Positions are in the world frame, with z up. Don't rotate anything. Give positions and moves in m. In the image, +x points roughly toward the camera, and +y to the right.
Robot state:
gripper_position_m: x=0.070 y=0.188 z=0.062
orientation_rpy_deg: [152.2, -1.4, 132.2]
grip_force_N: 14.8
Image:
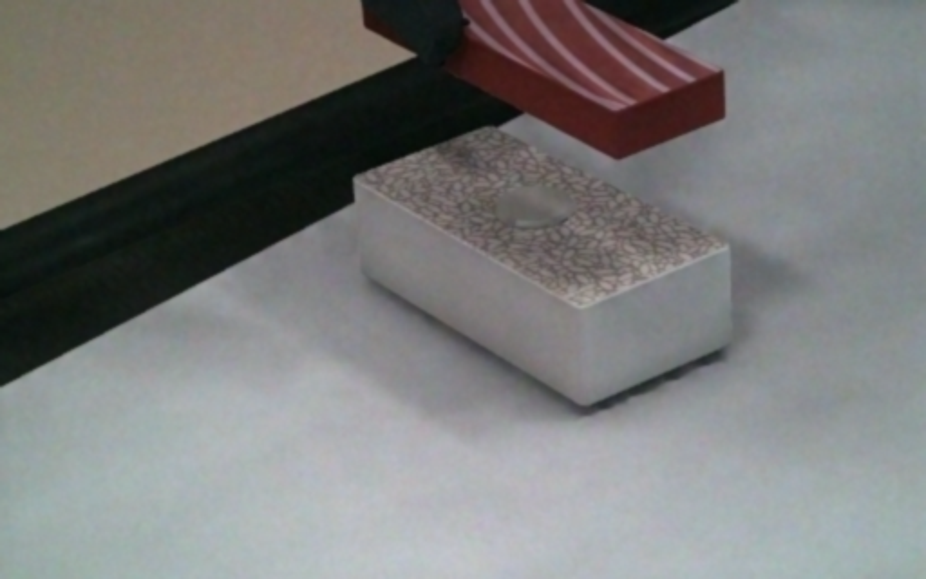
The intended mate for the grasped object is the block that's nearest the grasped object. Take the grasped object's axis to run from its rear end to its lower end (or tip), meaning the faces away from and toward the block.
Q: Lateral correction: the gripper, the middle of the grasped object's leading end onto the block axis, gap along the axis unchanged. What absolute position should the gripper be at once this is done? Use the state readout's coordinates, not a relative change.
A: x=0.067 y=0.186 z=0.062
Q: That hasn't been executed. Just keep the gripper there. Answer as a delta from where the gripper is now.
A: x=0.000 y=0.000 z=0.000
